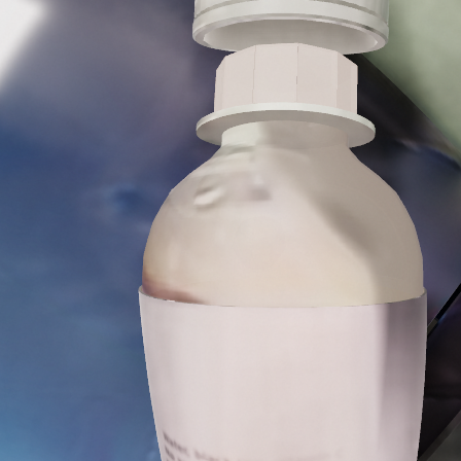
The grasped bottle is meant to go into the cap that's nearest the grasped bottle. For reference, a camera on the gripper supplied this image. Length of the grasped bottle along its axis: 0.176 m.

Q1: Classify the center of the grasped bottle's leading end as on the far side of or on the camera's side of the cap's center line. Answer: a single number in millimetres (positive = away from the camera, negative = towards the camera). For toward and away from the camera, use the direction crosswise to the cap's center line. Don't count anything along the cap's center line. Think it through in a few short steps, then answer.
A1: Leading end at x=287, y=72, cap at x=290, y=39
Gap along the axis ≈ 5.3 mm
Pushed straight in, it lands at x=288, y=51
Its miss has a component of 11.8 px away from the camera
Scale that way ≈ 0.83 px/mm
Offset = 11.8 / 0.83 = 14.2 mm
So: 14.2
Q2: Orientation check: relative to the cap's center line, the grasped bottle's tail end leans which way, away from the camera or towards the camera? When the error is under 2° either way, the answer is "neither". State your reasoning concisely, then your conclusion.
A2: If it were straight, the grasped bottle would be seen about 82° from end-on
It's seen about 67° from end-on
Its tail end leans 82 - 67 = 15° towards the camera, so its leading end points away from the camera
So: towards
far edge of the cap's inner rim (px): x=289, y=53
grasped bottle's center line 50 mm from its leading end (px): x=282, y=277
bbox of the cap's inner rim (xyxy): [204, 19, 377, 53]
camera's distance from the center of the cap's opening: 8.9 cm
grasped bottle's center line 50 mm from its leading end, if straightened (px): x=282, y=265
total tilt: 15°
